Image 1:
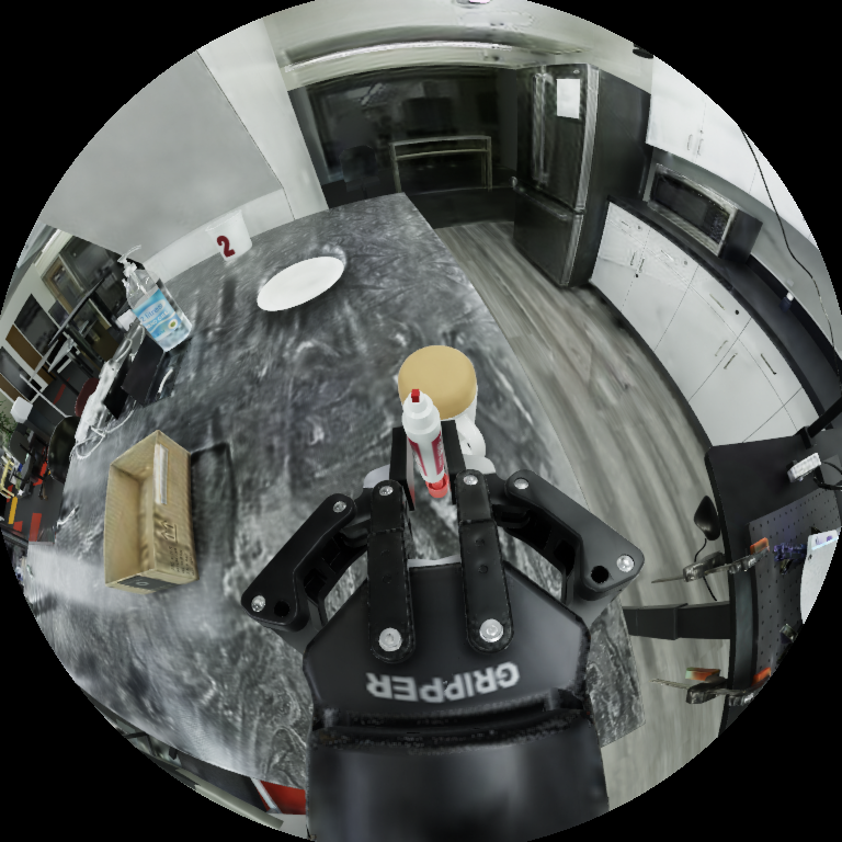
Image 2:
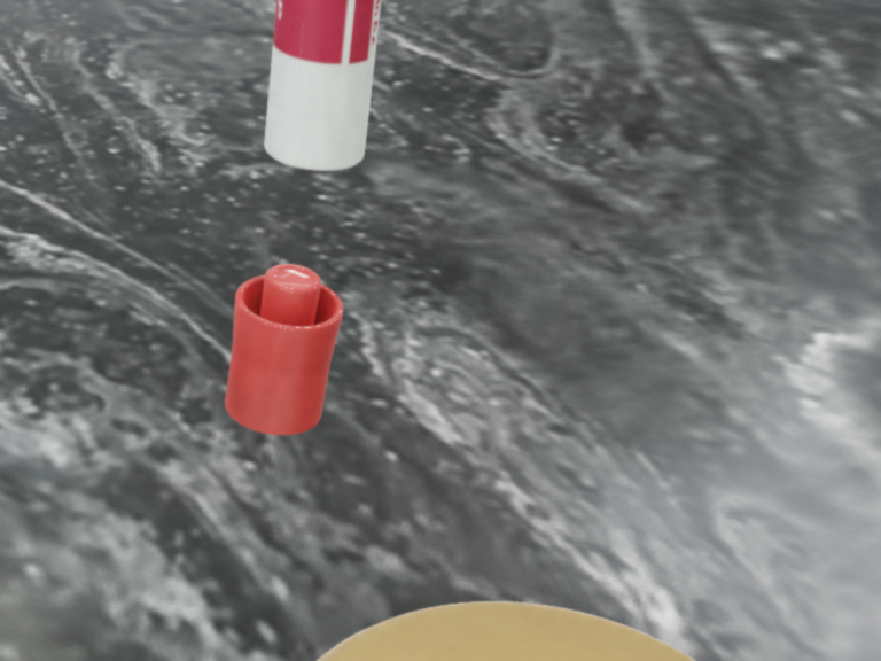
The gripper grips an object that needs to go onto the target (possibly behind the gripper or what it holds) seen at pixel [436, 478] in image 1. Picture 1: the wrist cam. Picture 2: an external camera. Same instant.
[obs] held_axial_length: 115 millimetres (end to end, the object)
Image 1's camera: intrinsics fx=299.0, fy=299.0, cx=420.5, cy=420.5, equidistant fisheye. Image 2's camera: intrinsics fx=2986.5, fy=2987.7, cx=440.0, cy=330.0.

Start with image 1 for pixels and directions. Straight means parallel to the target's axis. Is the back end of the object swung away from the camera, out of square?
No

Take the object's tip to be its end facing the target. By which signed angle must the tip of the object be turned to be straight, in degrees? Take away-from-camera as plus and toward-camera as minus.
-6°

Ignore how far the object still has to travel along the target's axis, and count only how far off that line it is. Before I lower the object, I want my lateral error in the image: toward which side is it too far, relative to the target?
The left.

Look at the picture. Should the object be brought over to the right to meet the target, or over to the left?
right

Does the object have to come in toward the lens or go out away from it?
out
